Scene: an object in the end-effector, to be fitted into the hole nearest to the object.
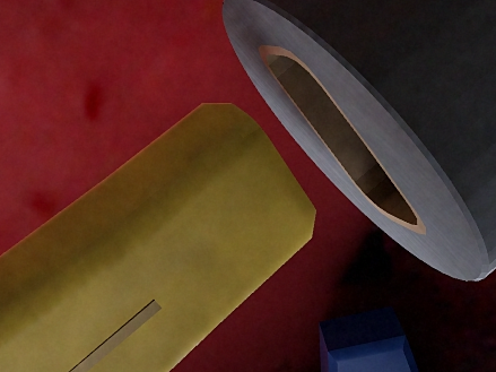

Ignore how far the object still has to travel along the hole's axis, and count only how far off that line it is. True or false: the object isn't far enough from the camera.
False

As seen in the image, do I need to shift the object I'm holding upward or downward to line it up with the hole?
downward
